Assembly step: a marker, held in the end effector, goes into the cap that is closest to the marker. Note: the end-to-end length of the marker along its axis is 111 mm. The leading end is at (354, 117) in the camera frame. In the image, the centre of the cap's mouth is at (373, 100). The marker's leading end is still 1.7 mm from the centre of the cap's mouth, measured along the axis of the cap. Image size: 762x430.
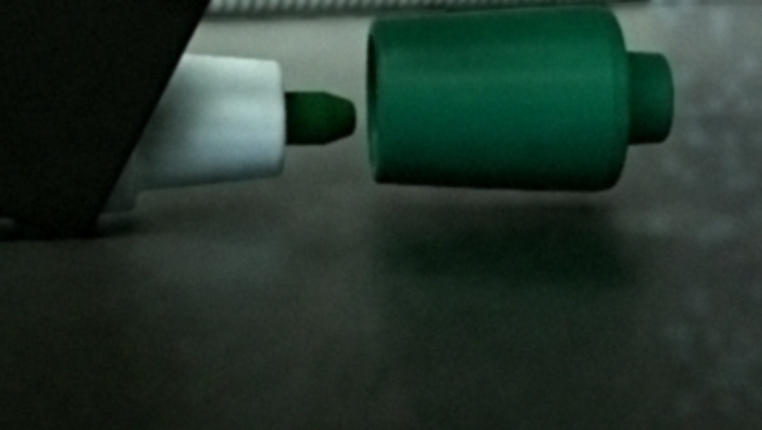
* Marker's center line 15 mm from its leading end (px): (196, 120)
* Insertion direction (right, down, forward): [0.99, -0.03, 0.12]
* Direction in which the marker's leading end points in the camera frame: [0.98, -0.02, 0.19]
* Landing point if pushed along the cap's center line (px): (372, 117)

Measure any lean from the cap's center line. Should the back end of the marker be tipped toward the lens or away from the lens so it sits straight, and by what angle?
Away from the lens, 4°

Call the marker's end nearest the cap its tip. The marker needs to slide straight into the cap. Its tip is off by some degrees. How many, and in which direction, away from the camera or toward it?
4 degrees, away from the camera.

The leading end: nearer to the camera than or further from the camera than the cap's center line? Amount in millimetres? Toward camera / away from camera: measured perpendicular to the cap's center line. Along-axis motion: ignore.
Hard to tell from this view: probably between 2.0 mm nearer and 10.0 mm further. I'd look again from closer, or from another side.
